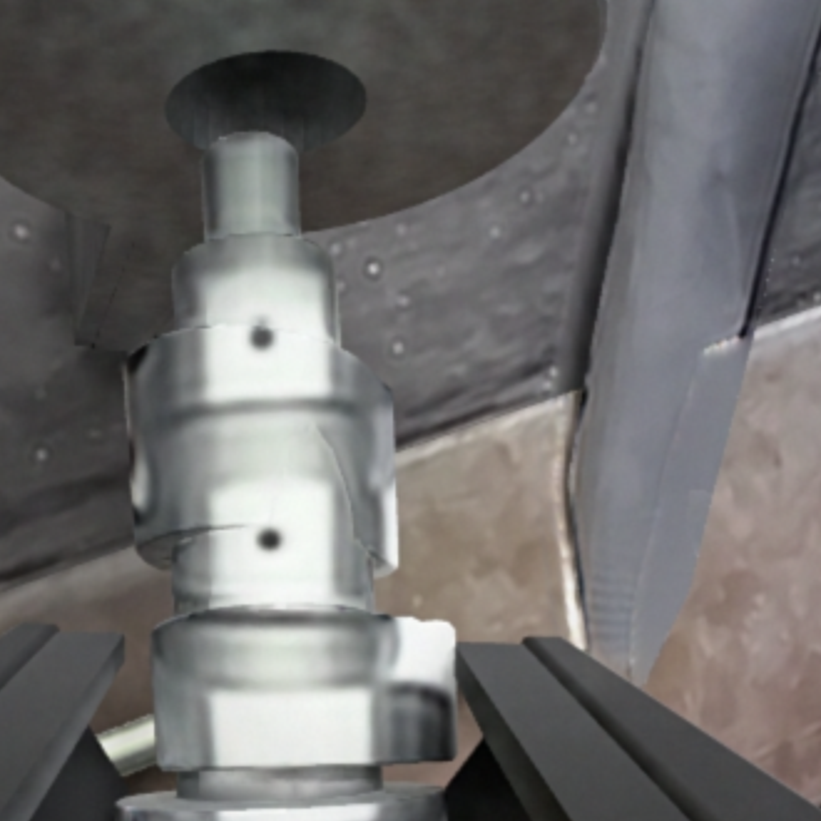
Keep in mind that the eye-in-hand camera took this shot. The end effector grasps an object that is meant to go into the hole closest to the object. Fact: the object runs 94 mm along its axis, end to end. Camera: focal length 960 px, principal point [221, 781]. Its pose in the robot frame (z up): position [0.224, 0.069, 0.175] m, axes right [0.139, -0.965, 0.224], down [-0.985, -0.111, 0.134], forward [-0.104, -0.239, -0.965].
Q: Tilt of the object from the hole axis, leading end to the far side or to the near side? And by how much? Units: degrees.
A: 4 degrees to the far side

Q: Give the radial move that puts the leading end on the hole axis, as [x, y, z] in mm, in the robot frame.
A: [0.0, -0.2, 5.8]

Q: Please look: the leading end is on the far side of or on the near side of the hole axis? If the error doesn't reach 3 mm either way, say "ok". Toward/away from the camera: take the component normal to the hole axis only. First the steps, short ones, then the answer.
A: Leading end at [249, 156], hole at [265, 109]
Gap along the axis ≈ 1.6 mm
Pushed straight in, it lands at [248, 140]
Its miss has a component of 28.9 px to the far side
Scale that way ≈ 5.24 px/mm
Offset = 28.9 / 5.24 = 5.5 mm
Answer: Far side

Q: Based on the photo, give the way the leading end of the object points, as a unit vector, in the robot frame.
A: [0.98, 0.17, -0.07]

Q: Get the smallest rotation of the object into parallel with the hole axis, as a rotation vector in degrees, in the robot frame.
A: [1, -4, 1]
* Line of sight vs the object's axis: 61 degrees
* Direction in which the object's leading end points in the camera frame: [-0.04, -1.00, -0.07]
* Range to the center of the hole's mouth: 11.4 cm
